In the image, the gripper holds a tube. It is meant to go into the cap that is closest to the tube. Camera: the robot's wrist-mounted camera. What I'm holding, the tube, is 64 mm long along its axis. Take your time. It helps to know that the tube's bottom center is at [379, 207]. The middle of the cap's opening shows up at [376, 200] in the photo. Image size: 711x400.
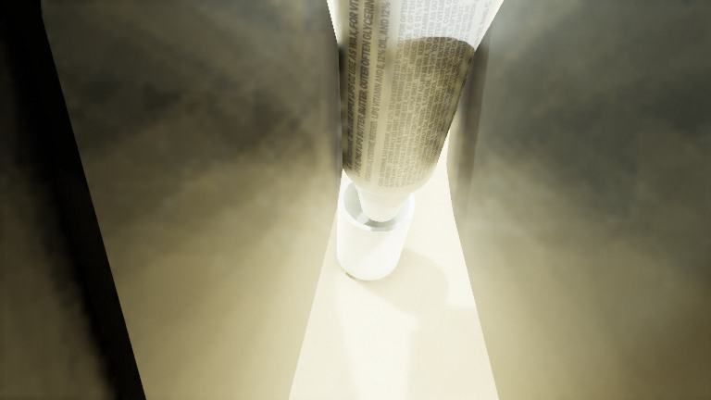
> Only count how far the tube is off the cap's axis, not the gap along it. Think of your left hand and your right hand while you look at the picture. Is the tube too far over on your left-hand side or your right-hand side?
It's too far over on the right-hand side.
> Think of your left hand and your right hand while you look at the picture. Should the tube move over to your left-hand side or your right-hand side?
It should move over to the left-hand side.
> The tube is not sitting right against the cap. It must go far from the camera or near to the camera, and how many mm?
Far from the camera, by 5 mm.
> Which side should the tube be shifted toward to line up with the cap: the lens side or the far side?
the far side
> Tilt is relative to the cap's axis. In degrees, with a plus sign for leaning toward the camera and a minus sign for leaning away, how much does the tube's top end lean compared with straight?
+7°
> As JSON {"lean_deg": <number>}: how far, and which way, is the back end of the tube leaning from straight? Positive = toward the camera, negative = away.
{"lean_deg": 7}
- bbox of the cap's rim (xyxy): [343, 175, 409, 227]
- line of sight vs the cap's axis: 39°
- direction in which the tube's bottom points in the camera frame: [-0.06, 0.53, 0.85]
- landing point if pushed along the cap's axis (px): [377, 219]
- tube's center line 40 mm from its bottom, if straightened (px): [416, 20]
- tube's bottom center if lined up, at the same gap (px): [379, 188]
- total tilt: 7°
